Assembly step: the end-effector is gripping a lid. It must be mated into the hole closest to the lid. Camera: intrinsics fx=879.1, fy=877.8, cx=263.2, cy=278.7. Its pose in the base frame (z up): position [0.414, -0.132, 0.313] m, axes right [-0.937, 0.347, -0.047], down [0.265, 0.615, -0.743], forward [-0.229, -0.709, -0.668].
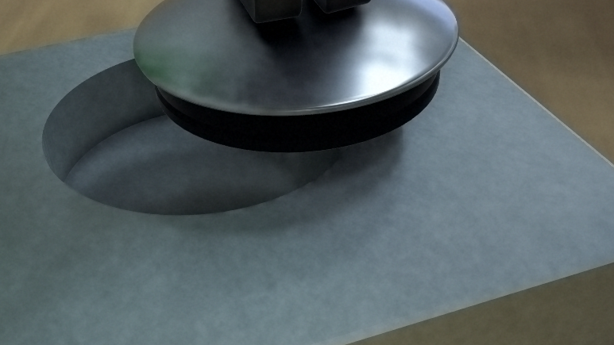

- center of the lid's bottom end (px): (296, 76)
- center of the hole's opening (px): (199, 119)
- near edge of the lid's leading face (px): (308, 153)
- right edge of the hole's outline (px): (354, 108)
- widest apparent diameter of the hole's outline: 314 px
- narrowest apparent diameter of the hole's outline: 167 px
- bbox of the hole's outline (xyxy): [43, 46, 354, 214]
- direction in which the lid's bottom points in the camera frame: [0.06, 0.75, 0.66]
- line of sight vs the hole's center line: 59 degrees
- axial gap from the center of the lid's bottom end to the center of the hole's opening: 9.5 mm
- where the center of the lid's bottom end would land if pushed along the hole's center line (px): (297, 126)
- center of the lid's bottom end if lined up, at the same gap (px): (193, 70)

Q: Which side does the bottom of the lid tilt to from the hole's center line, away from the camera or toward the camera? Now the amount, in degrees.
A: toward, 1 degree

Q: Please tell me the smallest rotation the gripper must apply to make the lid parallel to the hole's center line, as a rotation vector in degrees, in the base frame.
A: [-1, 0, 0]

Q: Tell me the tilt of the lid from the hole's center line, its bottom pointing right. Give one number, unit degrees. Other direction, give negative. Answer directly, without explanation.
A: 1

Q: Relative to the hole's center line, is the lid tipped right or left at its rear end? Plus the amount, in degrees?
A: left, 1 degree

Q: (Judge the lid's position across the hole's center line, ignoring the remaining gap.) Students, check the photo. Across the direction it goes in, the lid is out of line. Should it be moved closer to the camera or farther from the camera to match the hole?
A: Farther

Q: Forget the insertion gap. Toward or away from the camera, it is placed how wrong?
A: Too much toward the camera

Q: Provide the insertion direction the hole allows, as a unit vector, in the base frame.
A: [0.00, 0.00, -1.00]

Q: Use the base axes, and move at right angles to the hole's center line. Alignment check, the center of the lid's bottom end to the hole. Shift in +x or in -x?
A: +x
